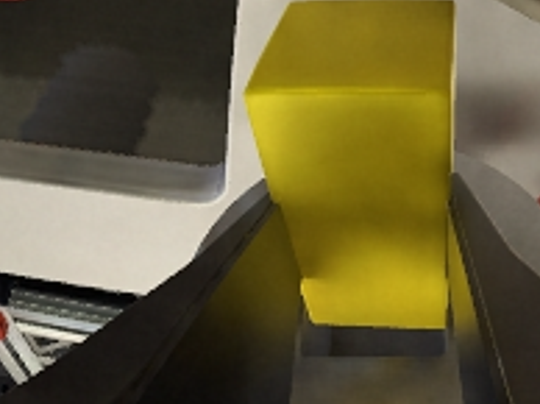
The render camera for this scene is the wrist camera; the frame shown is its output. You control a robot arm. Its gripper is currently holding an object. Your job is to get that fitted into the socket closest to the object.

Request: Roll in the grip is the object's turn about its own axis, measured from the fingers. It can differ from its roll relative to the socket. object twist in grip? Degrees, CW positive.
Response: +5°

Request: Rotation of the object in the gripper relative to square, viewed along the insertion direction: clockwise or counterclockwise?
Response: Clockwise

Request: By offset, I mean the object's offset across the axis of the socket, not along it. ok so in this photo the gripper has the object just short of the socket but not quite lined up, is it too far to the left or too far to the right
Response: too far to the right

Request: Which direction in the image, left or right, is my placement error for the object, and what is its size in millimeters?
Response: Right, 3 mm

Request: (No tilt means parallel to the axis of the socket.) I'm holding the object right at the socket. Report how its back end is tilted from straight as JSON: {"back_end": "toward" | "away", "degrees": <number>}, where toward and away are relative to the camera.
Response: {"back_end": "away", "degrees": 5}

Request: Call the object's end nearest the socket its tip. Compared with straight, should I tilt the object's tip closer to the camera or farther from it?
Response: Farther from the camera.

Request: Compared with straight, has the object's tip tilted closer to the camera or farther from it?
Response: Closer to the camera.

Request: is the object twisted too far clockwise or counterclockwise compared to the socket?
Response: clockwise
